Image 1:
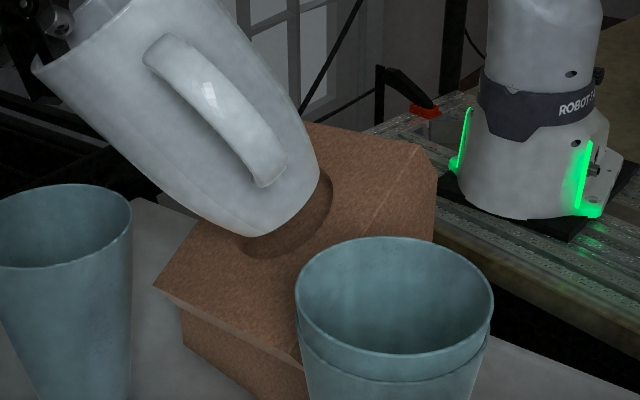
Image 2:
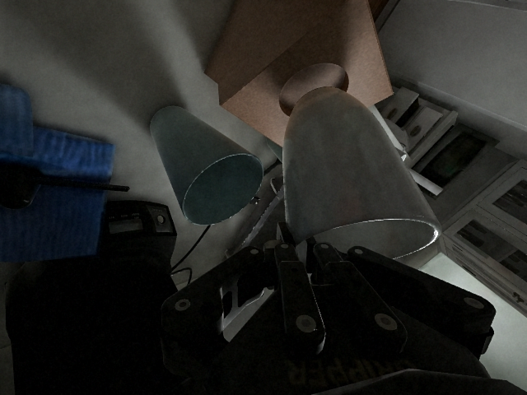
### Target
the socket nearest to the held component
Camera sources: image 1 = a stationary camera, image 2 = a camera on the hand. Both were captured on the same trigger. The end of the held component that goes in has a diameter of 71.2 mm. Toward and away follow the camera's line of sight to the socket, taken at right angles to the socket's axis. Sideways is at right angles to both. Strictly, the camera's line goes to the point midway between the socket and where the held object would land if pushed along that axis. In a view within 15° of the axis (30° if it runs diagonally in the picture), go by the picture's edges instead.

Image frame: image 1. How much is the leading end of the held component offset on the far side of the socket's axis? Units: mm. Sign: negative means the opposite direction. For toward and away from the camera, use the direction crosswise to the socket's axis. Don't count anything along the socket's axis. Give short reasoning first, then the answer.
Image 1: leading end at (278, 198), socket at (281, 209)
Image 2: leading end at (319, 114), socket at (313, 95)
Let g be the gap along the axis, d the offset away from image 1's camera, and s the offset to the right in image 1
s ≈ 2.9 mm
In image 1 it looks 6.0 mm out along the axis: 0.75 g + 0.66 d = 6.0
In image 2 it looks 20.3 mm out along the axis: 0.74 g - 0.66 d + 0.07 s = 20.3
Solving: g = 17.5 mm, d = -10.8 mm
So: -10.8
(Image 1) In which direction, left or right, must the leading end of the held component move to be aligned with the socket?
left
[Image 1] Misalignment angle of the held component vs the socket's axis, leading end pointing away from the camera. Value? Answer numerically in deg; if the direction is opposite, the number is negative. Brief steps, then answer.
Leading end at (278, 198)
50 mm back along its center line: (225, 139)
If it were straight, that would be at (233, 146)
The difference has a component of 12.0 px away from the camera
At about 1.05 px/mm, that's 12.0 / 1.05 = 11.4 mm
Its back end leans asin(11.4 / 50) = 13° that way, so its leading end points towards the camera
So: -13
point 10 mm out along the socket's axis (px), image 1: (273, 199)
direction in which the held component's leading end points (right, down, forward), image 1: [0.57, 0.66, 0.50]
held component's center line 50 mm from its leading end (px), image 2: (329, 148)
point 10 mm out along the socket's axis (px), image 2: (315, 102)
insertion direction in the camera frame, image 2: [-0.13, -0.93, 0.34]
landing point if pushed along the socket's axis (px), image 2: (316, 101)
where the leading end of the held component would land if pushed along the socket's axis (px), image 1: (292, 214)
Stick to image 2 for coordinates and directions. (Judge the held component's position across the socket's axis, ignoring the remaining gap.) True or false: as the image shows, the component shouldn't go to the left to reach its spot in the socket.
False
